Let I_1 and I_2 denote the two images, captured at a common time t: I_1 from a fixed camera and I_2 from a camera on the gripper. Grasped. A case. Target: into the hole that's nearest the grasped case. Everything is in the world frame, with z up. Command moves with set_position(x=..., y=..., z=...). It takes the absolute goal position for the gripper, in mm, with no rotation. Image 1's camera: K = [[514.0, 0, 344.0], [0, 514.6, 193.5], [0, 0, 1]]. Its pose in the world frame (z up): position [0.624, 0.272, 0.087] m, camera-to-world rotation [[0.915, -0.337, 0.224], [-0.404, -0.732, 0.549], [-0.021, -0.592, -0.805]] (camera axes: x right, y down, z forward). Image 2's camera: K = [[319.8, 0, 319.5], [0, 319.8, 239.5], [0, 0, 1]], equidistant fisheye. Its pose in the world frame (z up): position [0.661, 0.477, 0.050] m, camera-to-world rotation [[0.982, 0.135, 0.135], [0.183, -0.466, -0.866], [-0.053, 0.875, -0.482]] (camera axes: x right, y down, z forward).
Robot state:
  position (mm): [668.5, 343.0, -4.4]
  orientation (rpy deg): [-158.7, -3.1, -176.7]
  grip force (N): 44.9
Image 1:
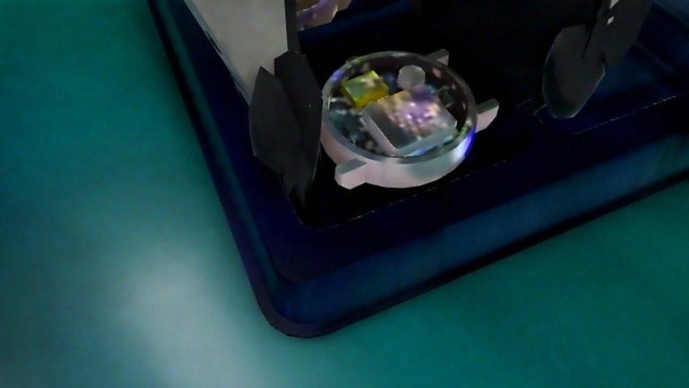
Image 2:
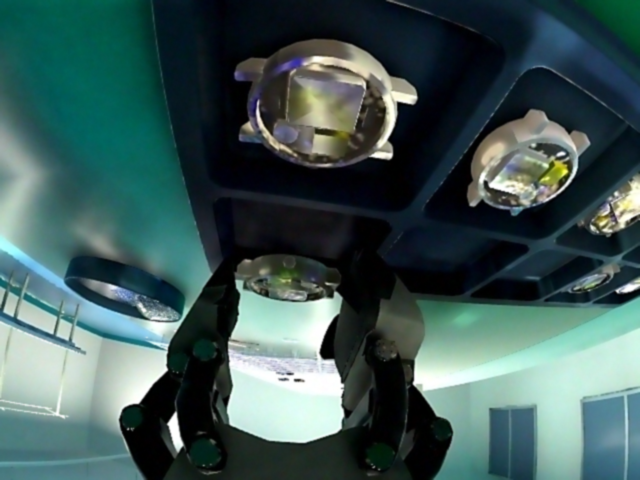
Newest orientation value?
[-158.7, -3.1, -176.7]

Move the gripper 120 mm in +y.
set_position(x=668.5, y=463.0, z=-4.4)

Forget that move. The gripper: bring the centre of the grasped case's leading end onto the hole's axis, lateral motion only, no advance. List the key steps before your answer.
Now at [668.5, 343.0, -4.4]
Move by [0.6, 13.9, 0.0]
x: 668.5 + 0.6 = 669.1
y: 343.0 + 13.9 = 356.9
z: -4.4 + 0.0 = -4.4
Answer: set_position(x=669.1, y=356.9, z=-4.4)
